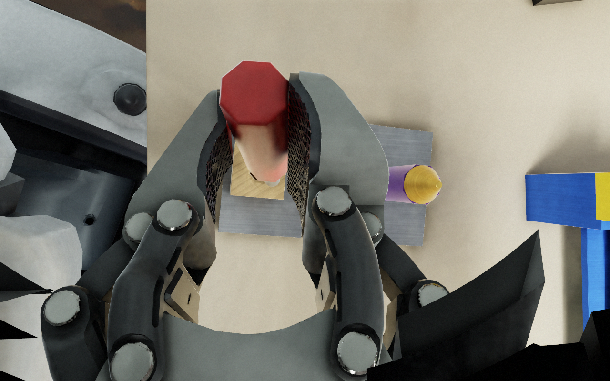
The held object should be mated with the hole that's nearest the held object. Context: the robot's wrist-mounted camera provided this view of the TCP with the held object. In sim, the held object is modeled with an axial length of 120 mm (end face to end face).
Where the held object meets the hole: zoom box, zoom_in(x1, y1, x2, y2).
zoom_in(240, 150, 340, 250)
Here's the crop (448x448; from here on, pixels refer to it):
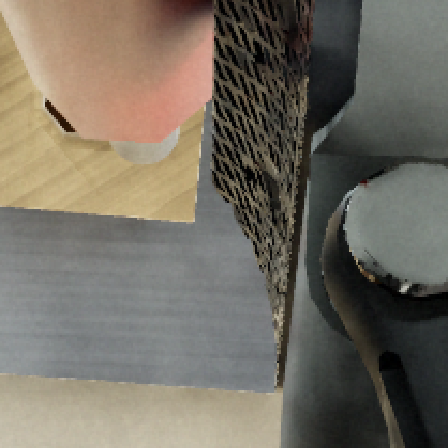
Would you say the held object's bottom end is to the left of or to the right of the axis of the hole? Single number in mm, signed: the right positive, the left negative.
5.8
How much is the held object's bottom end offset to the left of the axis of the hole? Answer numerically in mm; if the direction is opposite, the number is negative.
-5.8
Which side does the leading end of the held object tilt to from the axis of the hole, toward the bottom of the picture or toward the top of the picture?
Down
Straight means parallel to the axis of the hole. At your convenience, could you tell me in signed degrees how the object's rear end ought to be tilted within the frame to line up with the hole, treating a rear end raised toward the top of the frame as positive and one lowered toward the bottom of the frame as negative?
-11°
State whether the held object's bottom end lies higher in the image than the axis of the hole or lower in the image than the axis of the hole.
Lower
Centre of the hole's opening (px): [87, 93]
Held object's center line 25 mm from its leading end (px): [134, 86]
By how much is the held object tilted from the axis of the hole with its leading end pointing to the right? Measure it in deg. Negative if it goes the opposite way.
8
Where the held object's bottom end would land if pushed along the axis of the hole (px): [133, 131]
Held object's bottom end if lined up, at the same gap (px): [95, 91]
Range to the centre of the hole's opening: 24.1 cm
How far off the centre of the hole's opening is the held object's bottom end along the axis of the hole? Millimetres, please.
Hard to tell from nearly end-on: roughly 4 to 29 mm. A side view would help.
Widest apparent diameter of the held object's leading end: 71 px
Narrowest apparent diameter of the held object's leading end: 69 px
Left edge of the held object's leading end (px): [108, 131]
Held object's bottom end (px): [143, 130]
